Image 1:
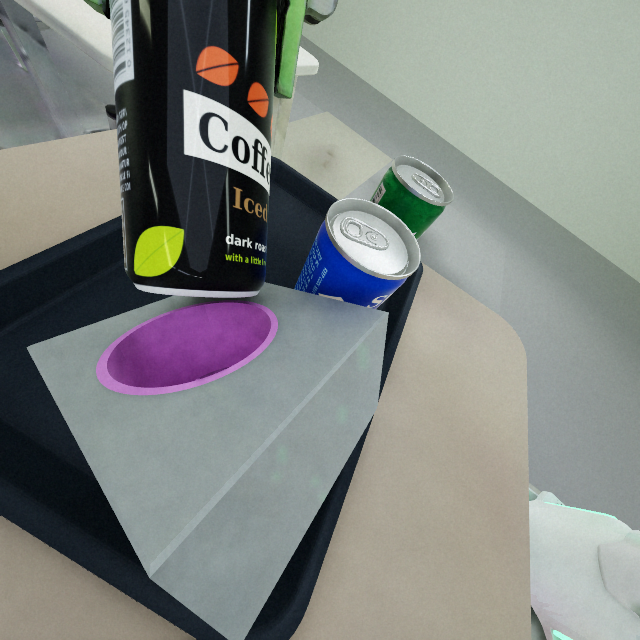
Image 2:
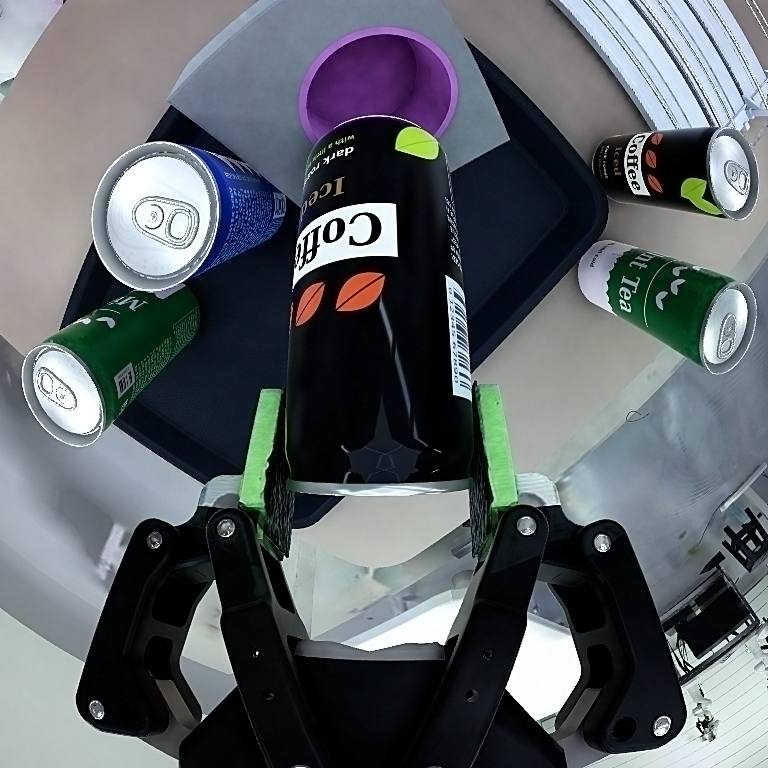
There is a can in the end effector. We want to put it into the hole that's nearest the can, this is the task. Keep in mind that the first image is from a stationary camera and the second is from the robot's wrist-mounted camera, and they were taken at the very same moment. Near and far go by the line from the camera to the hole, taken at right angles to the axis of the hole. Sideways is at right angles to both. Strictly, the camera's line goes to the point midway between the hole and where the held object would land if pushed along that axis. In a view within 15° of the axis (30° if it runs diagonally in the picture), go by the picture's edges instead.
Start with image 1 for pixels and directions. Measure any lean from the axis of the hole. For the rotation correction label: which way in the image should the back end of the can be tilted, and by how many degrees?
Left, 16°
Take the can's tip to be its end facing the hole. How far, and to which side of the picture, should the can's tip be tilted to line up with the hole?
16° to the right
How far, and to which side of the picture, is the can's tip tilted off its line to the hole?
16° to the left
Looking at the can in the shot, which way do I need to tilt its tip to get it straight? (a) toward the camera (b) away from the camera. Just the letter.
b
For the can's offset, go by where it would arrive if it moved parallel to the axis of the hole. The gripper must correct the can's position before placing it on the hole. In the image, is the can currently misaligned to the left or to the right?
To the right
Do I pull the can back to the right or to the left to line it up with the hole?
left
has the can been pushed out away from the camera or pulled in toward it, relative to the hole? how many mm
pushed out away from the camera, 20.4 mm
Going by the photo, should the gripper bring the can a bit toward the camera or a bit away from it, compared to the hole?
A bit toward the camera, 20.4 mm.
